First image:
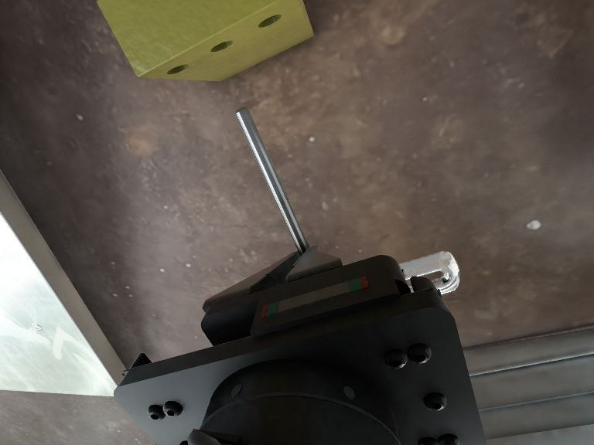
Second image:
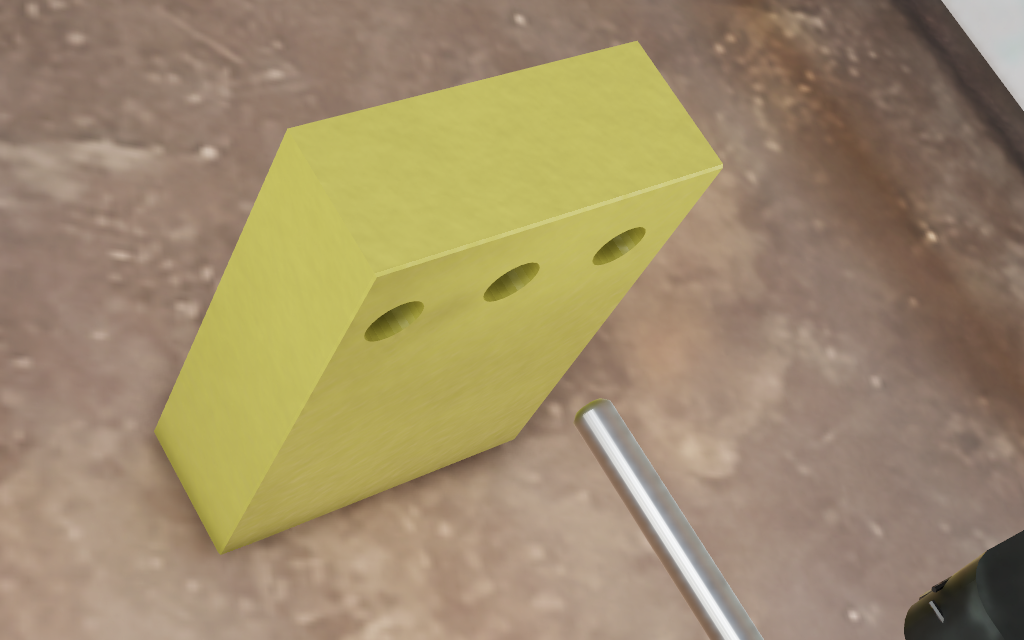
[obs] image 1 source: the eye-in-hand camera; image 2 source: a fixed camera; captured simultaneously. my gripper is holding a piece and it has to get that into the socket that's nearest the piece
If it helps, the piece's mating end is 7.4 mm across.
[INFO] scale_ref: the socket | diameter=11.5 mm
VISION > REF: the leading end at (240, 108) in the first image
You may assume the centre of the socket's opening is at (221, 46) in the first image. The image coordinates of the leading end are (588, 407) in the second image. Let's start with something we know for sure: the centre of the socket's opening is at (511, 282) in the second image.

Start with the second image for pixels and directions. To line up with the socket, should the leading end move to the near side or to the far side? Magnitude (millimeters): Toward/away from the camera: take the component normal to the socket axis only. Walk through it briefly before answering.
The second image: leading end at (588, 407), socket at (511, 282)
The first image: leading end at (240, 108), socket at (221, 46)
Let g be the gap along the axis, d the offset away from the second image's camera, and s the offset to the right in the second image
s ≈ -0.3 mm
In the second image it looks 24.9 mm out along the axis: 0.94 g + 0.33 d = 24.9
In the first image it looks -3.8 mm across the axis (right is positive): 0.79 d + 0.61 s = -3.8
Solving: g = 28.1 mm, d = -4.6 mm
Answer: Far side, 4.6 mm
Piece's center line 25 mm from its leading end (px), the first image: (261, 155)
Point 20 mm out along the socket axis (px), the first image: (240, 89)
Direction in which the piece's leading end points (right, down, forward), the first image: [-0.38, -0.86, -0.35]
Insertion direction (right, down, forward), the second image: [-0.50, -0.81, 0.31]
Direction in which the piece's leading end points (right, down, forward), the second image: [-0.51, -0.81, 0.30]
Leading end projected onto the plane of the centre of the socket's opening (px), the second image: (505, 275)
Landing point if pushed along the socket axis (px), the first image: (213, 48)
